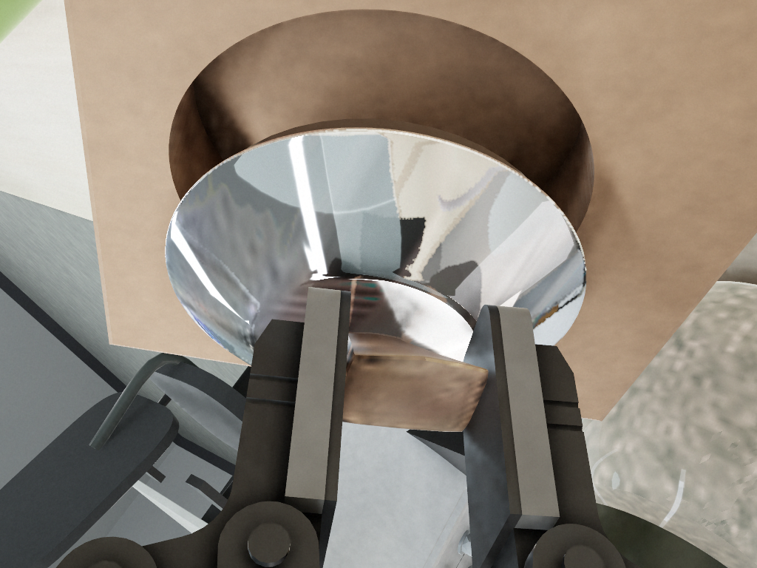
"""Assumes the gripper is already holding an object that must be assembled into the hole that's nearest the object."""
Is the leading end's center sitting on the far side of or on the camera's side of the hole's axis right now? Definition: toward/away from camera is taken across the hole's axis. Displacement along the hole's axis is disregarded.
far side
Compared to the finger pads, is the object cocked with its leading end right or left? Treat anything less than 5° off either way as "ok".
ok
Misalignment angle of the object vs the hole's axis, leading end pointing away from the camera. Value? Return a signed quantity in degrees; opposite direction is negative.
1
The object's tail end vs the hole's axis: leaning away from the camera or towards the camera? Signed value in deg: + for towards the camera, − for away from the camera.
1
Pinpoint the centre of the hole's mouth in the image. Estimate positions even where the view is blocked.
(379, 190)
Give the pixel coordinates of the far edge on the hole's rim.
(367, 311)
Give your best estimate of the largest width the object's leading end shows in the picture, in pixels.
368
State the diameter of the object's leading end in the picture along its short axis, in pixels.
240
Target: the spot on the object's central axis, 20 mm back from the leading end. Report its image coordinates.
(368, 342)
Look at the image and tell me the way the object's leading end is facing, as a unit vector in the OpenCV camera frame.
[0.07, -0.78, 0.62]
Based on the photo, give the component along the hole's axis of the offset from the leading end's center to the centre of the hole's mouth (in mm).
10.2
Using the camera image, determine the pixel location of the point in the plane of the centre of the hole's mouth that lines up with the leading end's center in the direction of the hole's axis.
(380, 220)
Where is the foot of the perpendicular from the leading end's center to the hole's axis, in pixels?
(375, 229)
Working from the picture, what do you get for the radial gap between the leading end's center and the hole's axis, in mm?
8.7
